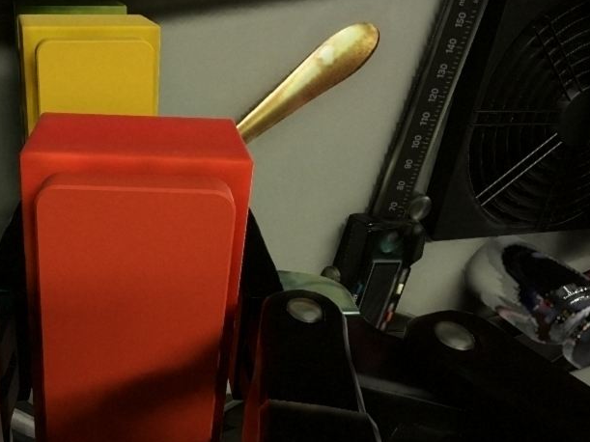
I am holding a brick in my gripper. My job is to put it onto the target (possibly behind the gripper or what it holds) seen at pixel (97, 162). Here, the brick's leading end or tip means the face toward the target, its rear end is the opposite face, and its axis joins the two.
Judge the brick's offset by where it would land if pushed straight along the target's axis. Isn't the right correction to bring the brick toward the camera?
Yes

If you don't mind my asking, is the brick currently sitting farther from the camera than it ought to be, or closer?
farther

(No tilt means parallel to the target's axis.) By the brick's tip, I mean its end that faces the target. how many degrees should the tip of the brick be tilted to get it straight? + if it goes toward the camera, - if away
+5°

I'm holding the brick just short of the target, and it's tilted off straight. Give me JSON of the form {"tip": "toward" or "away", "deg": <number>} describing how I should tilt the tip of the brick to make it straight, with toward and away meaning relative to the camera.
{"tip": "toward", "deg": 5}

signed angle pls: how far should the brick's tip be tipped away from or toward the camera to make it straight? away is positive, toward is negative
-5°

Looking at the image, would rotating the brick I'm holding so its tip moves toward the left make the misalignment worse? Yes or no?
No
